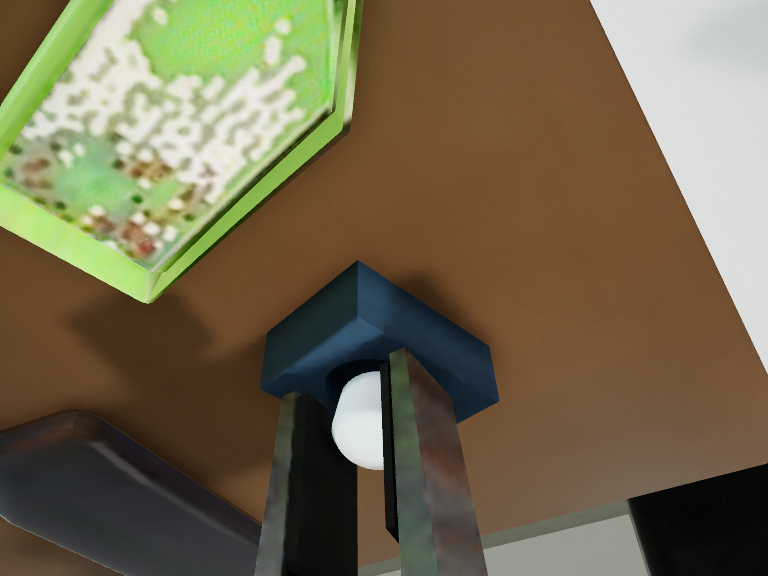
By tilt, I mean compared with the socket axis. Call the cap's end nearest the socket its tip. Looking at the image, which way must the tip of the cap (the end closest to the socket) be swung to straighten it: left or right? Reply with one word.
left

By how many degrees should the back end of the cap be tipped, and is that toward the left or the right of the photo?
9°, toward the right.

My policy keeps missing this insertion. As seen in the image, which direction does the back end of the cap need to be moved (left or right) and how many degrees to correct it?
Right, 9 degrees

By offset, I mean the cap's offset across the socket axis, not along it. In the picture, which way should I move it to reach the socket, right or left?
left

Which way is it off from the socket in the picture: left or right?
Right

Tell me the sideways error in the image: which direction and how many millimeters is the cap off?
Right, 3 mm

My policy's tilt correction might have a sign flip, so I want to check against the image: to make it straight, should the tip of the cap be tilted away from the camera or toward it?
The tip should be tilted toward the camera.
